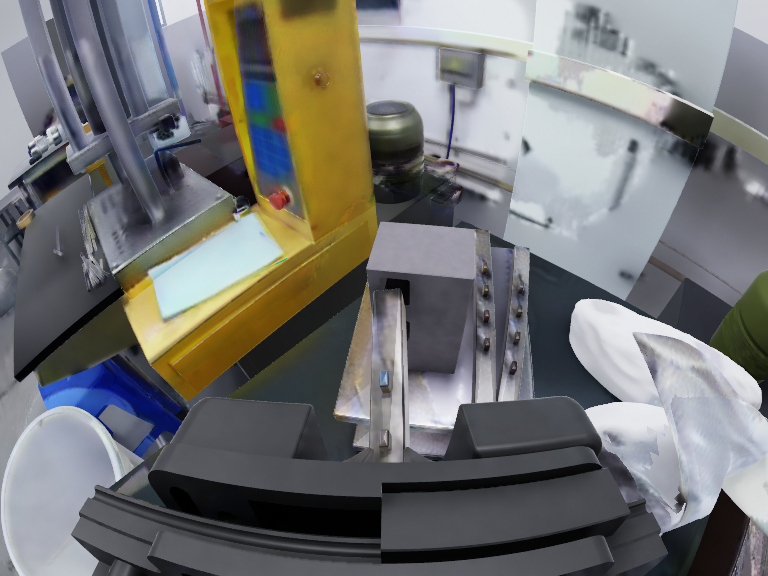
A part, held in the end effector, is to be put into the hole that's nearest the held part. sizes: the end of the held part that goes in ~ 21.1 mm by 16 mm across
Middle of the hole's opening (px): [395, 291]
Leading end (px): [389, 299]
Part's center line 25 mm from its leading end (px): [390, 336]
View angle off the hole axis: 49 deg
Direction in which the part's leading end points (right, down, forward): [0.00, -0.76, 0.64]
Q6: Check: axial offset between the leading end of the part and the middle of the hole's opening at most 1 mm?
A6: No
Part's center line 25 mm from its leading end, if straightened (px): [382, 334]
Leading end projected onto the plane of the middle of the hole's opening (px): [391, 291]
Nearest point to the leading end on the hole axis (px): [393, 300]
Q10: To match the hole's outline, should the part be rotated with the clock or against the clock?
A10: with
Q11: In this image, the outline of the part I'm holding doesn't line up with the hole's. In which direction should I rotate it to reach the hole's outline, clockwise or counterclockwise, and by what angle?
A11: Clockwise, 7°.
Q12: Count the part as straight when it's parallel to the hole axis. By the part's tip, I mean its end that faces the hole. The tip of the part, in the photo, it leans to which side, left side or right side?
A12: left
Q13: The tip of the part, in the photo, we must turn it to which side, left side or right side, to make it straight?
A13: right
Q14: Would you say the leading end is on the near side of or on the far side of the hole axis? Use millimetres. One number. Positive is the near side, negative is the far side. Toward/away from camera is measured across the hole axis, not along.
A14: -0.6
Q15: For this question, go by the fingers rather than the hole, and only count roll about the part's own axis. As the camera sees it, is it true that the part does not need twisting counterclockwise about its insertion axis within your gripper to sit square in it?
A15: Yes
